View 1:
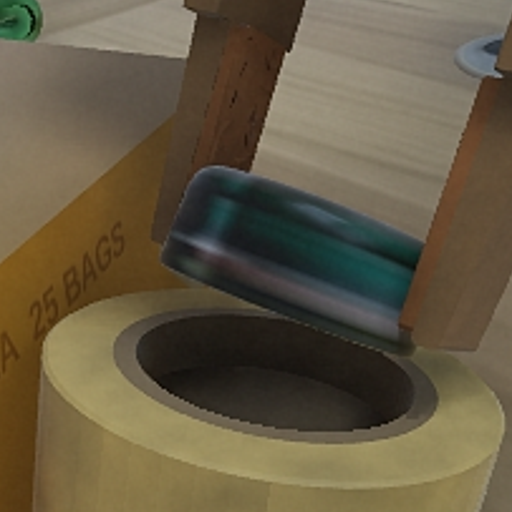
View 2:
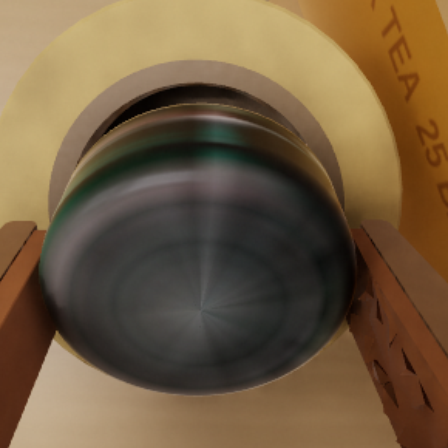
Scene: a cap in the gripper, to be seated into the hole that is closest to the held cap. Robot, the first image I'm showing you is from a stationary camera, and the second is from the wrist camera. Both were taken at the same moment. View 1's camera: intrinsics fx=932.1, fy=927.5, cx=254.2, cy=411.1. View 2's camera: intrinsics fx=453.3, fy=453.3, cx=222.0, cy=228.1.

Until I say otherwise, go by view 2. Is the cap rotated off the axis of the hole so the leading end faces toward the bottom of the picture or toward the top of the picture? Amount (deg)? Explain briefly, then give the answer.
Leading end at [202, 232]
10 mm back along its center line: [202, 275]
If it were straight, that would be at [201, 253]
The difference has a component of 23.7 px toward the bottom of the picture
At about 7.03 px/mm, that's 23.7 / 7.03 = 3.4 mm
Its rear end leans asin(3.4 / 10) = 20° that way, so its leading end points toward the top of the picture
Answer: Up, 20°
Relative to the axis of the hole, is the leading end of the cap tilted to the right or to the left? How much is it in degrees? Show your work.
Leading end at [202, 232]
10 mm back along its center line: [202, 275]
If it were straight, that would be at [201, 253]
The difference has a component of 0.0 px to the left
At about 7.45 px/mm, that's 0.0 / 7.45 = 0.0 mm
Its rear end leans asin(0.0 / 10) = 0° that way
Answer: 0°
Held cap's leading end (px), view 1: [285, 310]
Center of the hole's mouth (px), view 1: [276, 365]
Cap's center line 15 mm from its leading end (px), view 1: [321, 217]
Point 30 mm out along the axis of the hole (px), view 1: [311, 174]
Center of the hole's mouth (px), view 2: [198, 216]
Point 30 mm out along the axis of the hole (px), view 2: [195, 281]
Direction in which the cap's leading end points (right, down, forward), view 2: [-0.04, -0.57, 0.82]
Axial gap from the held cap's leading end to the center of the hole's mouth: 8.9 mm
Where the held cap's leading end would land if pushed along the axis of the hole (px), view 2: [202, 218]
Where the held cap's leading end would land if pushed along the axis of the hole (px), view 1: [275, 363]
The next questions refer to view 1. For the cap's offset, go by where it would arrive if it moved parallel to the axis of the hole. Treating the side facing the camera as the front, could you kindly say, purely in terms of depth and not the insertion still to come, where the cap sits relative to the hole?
Behind it
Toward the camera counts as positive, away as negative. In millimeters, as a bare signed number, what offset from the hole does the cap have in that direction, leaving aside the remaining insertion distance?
-0.8
